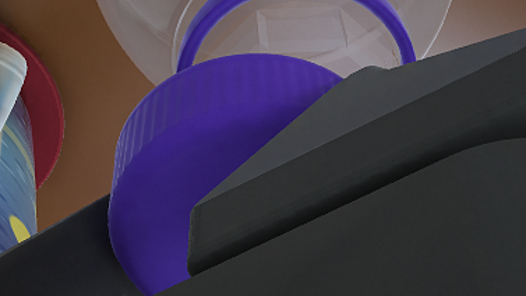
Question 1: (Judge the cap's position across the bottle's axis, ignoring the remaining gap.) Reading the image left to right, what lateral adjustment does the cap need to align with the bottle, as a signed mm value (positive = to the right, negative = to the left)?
+6.1 mm

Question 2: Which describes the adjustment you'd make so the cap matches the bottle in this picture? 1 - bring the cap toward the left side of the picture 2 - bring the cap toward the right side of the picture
2

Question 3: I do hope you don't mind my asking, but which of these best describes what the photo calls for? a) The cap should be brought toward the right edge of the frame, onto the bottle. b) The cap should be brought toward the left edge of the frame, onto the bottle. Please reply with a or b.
a

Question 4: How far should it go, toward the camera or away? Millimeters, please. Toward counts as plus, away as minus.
+1.5 mm

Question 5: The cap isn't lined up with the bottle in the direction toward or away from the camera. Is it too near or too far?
Too far

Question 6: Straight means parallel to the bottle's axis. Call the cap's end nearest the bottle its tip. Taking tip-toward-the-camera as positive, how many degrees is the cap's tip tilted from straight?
6.6 degrees

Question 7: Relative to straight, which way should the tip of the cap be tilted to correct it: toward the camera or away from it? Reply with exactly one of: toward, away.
away
